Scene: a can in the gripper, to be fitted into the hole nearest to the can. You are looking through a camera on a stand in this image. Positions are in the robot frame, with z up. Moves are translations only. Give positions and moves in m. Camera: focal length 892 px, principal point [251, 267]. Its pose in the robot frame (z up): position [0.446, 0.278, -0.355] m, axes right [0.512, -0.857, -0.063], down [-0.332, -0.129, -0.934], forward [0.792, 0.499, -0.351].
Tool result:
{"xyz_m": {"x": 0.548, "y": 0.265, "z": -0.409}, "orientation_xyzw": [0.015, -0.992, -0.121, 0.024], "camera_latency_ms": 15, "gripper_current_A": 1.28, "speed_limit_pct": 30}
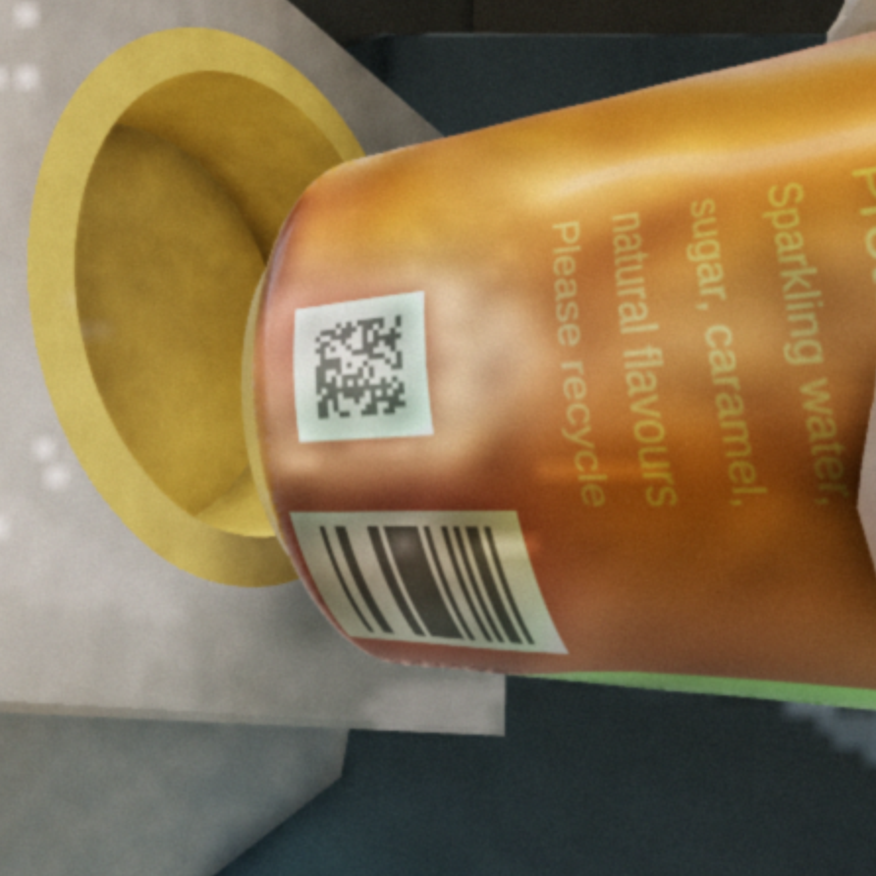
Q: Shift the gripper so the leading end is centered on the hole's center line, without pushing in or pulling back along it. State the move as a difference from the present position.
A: {"x": 0.002, "y": 0.006, "z": 0.016}
